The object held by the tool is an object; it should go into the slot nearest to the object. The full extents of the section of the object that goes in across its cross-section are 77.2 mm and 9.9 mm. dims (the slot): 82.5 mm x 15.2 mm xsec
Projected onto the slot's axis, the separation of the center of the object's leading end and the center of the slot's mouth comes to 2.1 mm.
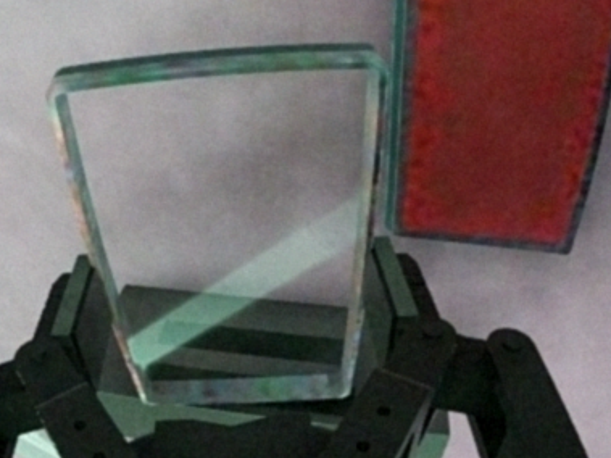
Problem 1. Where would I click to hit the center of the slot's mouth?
(246, 389)
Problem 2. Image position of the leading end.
(245, 392)
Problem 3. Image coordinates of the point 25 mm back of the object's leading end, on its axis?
(243, 351)
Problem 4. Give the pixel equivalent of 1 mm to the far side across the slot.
2.0
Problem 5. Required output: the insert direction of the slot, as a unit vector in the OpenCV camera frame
[0.02, 0.79, 0.61]
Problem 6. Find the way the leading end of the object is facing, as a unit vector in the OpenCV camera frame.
[0.02, 0.71, 0.71]
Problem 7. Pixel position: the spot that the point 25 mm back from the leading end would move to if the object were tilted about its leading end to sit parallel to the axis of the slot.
(243, 344)
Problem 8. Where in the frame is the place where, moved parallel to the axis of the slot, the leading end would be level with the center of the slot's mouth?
(245, 396)
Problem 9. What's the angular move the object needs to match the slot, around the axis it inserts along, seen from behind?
12 degrees clockwise
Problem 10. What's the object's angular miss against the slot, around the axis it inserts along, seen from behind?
12 degrees counterclockwise
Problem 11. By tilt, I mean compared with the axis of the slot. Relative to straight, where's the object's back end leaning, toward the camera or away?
It's leaning toward the camera.
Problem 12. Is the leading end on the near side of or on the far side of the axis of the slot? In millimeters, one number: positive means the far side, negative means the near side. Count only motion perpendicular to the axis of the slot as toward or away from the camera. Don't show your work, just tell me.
-3.6
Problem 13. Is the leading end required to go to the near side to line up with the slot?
no
